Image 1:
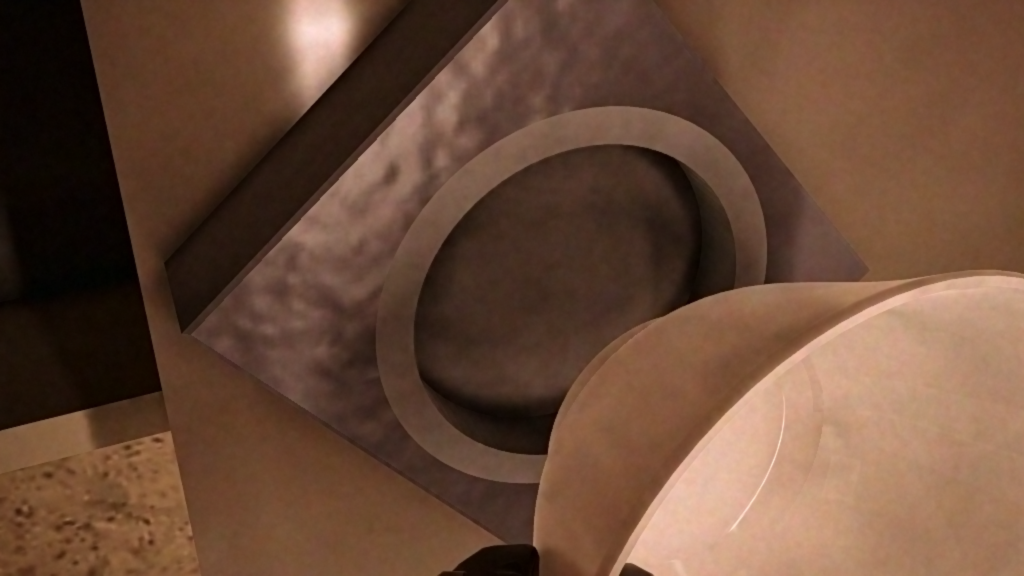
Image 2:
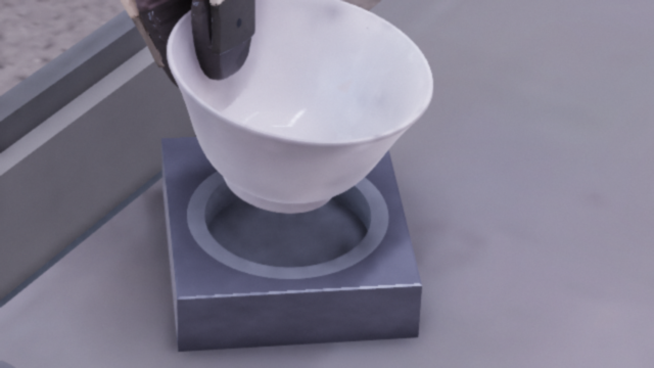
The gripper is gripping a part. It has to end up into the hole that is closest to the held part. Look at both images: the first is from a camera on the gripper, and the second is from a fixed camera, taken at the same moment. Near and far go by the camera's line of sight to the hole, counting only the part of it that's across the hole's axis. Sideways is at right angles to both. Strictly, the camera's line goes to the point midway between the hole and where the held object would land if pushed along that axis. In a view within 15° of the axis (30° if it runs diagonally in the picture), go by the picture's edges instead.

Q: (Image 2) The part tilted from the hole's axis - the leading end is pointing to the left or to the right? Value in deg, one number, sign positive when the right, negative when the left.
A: -8
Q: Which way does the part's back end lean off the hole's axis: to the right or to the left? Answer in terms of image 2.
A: Right
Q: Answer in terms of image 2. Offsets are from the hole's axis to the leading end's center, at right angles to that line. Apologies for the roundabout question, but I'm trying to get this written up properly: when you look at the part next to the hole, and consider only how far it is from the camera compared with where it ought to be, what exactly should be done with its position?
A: Move it farther from the camera
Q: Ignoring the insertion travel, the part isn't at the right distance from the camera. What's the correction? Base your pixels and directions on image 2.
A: Move it farther from the camera.
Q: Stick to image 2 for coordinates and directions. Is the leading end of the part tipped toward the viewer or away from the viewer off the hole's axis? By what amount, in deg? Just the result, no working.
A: 0°
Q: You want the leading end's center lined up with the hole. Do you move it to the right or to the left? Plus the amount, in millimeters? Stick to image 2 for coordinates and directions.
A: Right, 4.5 mm
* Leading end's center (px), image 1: (657,429)
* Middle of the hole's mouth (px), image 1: (582,309)
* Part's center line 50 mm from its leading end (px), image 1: (809,556)
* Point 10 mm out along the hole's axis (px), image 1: (600,330)
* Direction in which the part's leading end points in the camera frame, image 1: [-0.46, -0.37, 0.81]
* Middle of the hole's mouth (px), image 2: (287,214)
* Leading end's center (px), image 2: (279,177)
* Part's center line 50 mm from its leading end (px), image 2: (295,93)
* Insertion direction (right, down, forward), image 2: [-0.03, 0.80, 0.61]
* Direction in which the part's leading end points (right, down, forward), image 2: [-0.16, 0.79, 0.59]
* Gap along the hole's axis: 32.7 mm
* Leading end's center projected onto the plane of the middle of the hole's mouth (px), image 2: (278,230)
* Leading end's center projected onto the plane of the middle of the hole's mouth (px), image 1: (595,353)
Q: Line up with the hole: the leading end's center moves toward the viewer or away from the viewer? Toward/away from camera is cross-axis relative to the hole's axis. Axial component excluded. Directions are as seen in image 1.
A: Toward
